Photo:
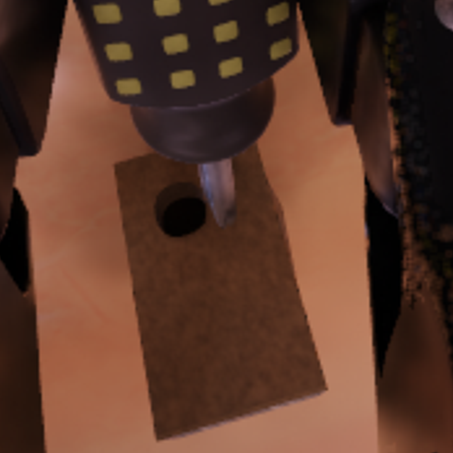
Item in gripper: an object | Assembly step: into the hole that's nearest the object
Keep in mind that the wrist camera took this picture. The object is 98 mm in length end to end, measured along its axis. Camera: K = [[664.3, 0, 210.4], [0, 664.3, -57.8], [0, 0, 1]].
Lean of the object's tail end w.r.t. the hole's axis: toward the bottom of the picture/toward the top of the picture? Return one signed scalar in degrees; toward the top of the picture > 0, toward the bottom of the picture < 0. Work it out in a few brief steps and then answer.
Leading end at (226, 222)
50 mm back along its center line: (197, 62)
If it were straight, that would be at (203, 136)
The difference has a component of 78.1 px toward the top of the picture
At about 6.37 px/mm, that's 78.1 / 6.37 = 12.3 mm
Its tail end leans asin(12.3 / 50) = 14° that way, so its leading end points toward the bottom of the picture
Answer: 14
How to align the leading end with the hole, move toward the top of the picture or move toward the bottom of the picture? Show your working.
Leading end at (226, 222), hole at (180, 208)
Gap along the axis ≈ 10.4 mm
Pushed straight in, it lands at (229, 234)
Its miss has a component of 26.2 px toward the bottom of the picture
Scale that way ≈ 4.83 px/mm
Offset = 26.2 / 4.83 = 5.4 mm
Answer: Up
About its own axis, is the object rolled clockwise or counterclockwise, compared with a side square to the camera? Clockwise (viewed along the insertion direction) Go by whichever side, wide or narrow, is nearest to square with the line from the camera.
Counterclockwise
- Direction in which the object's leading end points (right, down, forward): [0.10, 0.76, 0.64]
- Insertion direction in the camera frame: [0.08, 0.58, 0.81]
